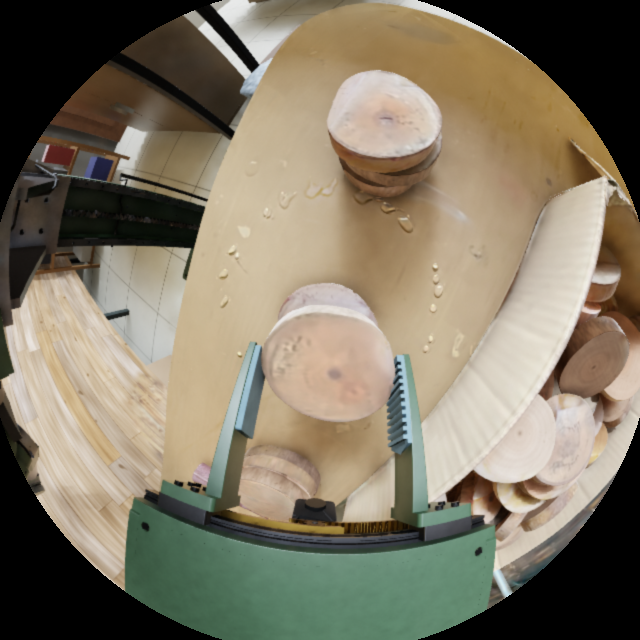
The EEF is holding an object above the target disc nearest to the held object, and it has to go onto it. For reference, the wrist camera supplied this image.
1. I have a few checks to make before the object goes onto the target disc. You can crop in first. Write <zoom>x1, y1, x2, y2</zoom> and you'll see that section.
<zoom>210, 230, 410, 430</zoom>
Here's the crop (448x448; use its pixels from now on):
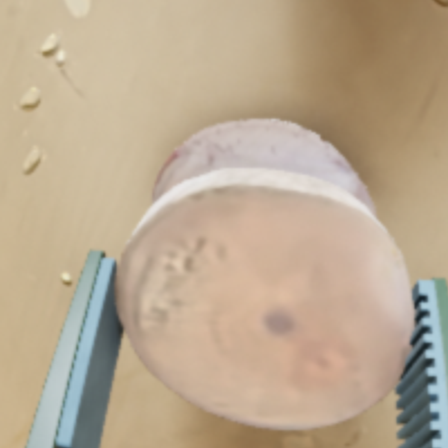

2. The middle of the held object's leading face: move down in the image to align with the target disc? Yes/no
no

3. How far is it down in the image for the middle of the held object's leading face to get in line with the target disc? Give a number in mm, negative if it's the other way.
-9.6

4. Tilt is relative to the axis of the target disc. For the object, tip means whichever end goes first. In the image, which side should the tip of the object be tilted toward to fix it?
Right

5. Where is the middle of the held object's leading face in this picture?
[263, 291]

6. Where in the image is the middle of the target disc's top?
[258, 233]

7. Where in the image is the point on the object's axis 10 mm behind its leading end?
[262, 307]

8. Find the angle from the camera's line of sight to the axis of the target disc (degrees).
19

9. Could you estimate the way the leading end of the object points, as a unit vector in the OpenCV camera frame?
[0.07, -0.21, 0.97]

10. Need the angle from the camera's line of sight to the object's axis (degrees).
22

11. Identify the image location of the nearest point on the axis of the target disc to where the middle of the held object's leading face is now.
[242, 255]

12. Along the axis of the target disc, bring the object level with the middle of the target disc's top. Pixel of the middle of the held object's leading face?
[277, 265]
